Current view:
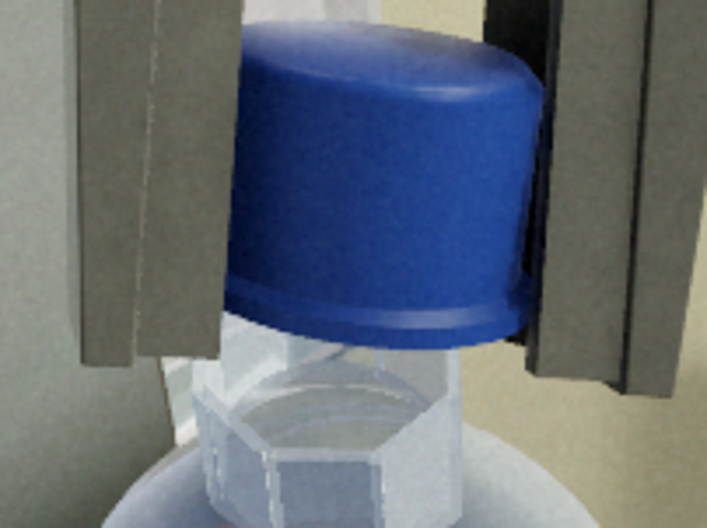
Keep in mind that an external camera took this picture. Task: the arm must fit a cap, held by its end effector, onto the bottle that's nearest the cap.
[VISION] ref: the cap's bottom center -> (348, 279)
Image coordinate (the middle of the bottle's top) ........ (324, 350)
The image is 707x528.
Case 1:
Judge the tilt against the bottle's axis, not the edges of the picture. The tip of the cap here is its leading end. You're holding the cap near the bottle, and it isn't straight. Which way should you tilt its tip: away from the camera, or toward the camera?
away

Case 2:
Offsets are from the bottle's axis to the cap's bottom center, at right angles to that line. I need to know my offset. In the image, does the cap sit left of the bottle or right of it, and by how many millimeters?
Right of it, 2.9 mm

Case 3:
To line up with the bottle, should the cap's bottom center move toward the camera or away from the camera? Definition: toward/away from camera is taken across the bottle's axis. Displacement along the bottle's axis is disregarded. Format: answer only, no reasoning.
toward

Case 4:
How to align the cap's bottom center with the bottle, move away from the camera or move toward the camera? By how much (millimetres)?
toward, 1.0 mm

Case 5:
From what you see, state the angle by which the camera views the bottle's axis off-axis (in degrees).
40°

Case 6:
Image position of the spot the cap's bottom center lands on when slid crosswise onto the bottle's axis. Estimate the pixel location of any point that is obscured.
(318, 289)

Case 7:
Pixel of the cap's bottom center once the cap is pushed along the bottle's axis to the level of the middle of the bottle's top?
(352, 341)
